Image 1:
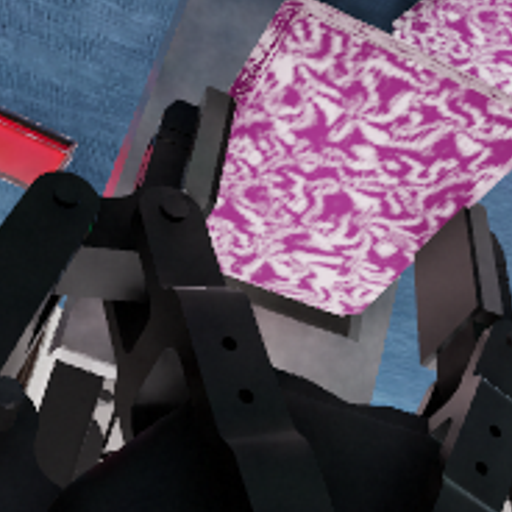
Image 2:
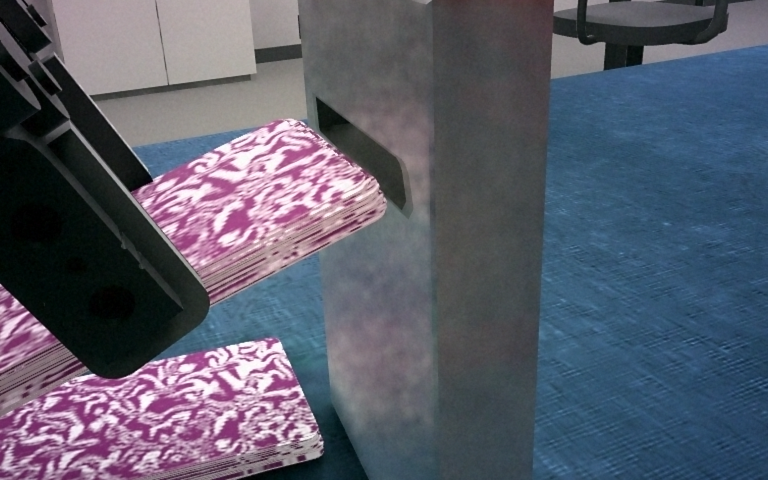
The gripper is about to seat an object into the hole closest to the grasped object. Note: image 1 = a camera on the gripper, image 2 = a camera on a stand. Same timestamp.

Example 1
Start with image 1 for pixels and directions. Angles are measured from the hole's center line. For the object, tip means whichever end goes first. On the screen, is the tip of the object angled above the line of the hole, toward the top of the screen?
No
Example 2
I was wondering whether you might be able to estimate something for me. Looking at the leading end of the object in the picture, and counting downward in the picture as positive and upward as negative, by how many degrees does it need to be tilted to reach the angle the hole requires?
-15°
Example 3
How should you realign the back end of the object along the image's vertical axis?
Tilt it down
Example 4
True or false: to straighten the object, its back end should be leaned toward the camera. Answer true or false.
true
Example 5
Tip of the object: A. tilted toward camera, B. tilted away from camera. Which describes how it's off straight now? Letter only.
A
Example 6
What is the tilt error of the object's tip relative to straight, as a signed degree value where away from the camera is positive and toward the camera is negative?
-10°
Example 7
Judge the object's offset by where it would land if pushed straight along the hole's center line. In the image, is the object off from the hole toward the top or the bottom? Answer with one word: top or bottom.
top
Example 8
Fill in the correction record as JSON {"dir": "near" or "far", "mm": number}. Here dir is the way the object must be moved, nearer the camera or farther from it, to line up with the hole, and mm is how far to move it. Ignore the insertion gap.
{"dir": "far", "mm": 1.4}
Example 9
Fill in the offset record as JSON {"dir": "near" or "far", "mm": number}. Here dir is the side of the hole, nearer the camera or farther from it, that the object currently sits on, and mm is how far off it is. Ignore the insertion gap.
{"dir": "near", "mm": 1.4}
